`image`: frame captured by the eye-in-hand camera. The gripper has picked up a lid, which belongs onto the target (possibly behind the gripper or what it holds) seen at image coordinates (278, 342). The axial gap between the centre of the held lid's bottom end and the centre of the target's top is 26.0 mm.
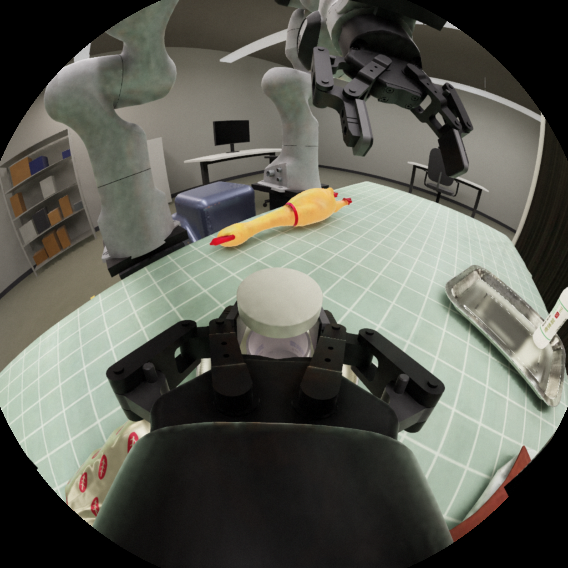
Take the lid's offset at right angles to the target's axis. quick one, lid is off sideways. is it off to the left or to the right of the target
to the right

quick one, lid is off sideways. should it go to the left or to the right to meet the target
to the left

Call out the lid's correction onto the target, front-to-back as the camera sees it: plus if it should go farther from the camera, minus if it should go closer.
-10.3 mm

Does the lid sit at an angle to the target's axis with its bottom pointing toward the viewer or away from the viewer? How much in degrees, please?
0 degrees

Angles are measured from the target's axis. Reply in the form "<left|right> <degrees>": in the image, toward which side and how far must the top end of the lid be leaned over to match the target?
left 3

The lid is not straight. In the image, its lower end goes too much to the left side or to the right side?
left
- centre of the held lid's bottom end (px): (279, 305)
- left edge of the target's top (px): (245, 342)
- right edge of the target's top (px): (310, 340)
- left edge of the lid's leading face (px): (238, 304)
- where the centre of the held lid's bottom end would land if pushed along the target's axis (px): (280, 330)
